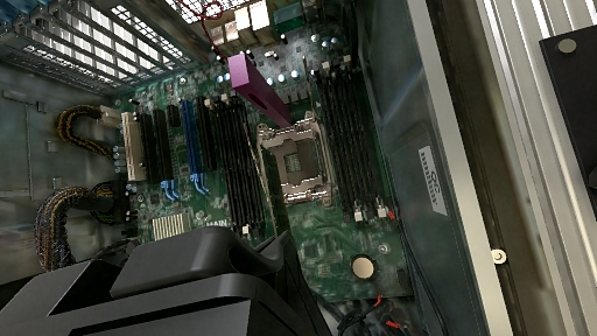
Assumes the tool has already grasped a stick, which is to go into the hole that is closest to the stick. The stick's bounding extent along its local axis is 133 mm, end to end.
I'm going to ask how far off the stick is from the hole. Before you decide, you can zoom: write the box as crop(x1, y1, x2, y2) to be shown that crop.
crop(160, 30, 370, 240)
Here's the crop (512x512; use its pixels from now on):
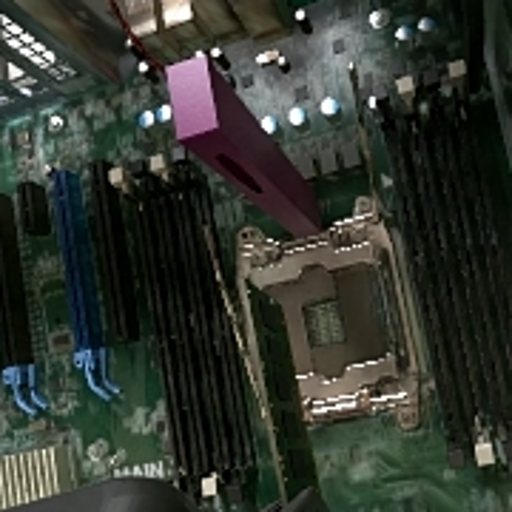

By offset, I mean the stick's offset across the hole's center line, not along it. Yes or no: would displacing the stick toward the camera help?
Yes

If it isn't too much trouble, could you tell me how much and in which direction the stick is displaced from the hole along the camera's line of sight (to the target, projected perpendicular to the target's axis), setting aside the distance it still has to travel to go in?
6 mm away from the camera

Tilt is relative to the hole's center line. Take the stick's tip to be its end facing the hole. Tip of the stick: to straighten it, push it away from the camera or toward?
Toward

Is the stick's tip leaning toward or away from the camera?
It's leaning away from the camera.
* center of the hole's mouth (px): (241, 175)
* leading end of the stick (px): (262, 293)
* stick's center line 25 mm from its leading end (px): (278, 370)
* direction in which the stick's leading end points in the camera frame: [-0.22, -0.94, 0.27]
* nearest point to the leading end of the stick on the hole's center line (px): (262, 289)
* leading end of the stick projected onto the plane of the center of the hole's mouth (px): (243, 183)
